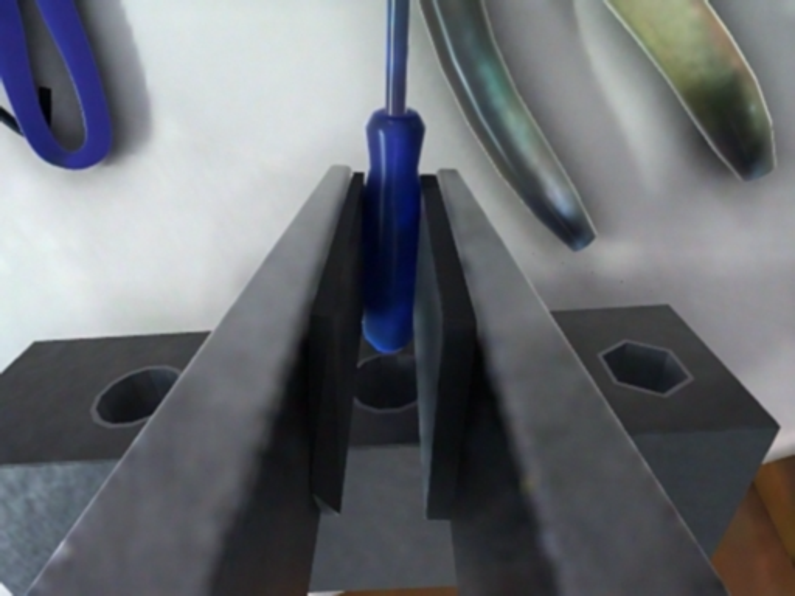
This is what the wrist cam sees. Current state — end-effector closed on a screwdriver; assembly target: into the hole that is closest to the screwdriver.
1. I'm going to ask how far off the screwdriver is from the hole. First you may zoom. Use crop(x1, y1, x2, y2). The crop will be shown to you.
crop(210, 110, 560, 460)
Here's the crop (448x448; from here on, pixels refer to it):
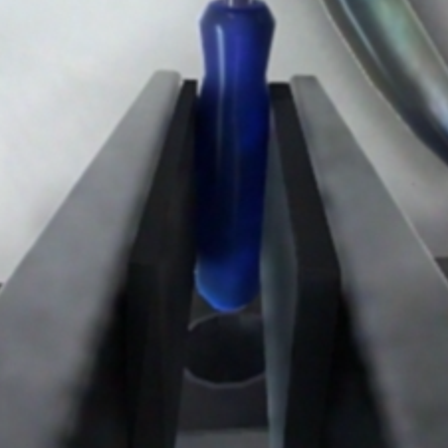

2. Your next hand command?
Tilt the screwdriver's back end 5° to the left and 9° further from the camera, pivoting on its leading end. Move the screwdriver 9 mm nearer to the camera. Then guide it straight in.
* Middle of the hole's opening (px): (228, 346)
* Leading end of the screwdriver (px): (229, 294)
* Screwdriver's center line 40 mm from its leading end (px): (236, 81)
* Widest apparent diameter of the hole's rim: 101 px
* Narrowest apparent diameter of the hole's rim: 68 px
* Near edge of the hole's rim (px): (232, 383)
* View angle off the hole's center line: 48°
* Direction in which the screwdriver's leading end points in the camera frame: [-0.03, 0.76, 0.65]
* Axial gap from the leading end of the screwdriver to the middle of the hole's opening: 4 mm
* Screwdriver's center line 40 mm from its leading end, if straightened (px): (208, 64)
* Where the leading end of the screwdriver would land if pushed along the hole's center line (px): (230, 312)
